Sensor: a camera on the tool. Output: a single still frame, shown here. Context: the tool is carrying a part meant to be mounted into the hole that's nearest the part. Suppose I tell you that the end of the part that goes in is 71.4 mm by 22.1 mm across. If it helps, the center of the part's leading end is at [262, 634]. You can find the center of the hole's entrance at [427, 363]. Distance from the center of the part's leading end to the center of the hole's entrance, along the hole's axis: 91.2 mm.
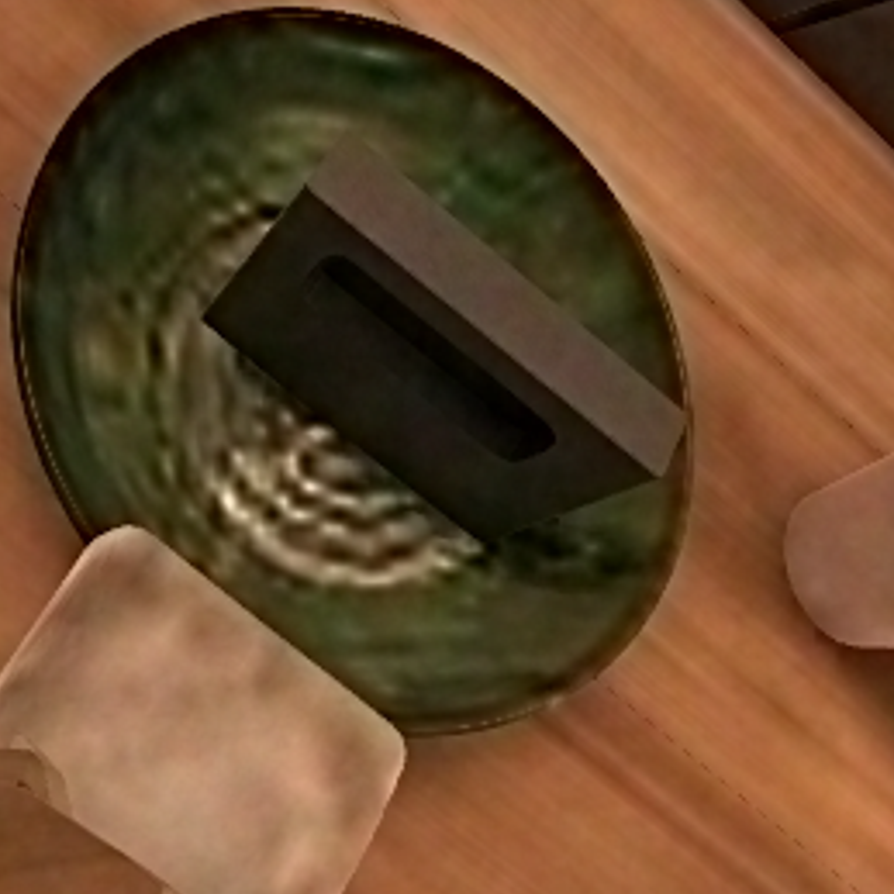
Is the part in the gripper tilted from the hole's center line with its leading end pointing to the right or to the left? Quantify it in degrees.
0°

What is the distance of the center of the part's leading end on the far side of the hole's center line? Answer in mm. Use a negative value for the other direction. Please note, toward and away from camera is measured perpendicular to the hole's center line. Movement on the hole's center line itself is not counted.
-26.9

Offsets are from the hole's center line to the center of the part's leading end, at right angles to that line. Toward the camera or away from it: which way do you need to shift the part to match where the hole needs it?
Away

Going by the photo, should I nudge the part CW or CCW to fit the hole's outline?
Nudge it 5° CCW.

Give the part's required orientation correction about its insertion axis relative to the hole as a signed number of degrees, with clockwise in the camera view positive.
-5°

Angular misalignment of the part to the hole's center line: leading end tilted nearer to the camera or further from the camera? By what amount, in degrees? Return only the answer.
nearer, 1°

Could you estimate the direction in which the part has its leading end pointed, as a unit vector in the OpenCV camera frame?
[0.50, -0.76, 0.40]

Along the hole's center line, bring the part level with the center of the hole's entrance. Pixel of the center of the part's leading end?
[463, 301]

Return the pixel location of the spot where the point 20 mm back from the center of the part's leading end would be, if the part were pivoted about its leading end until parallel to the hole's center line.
[207, 725]
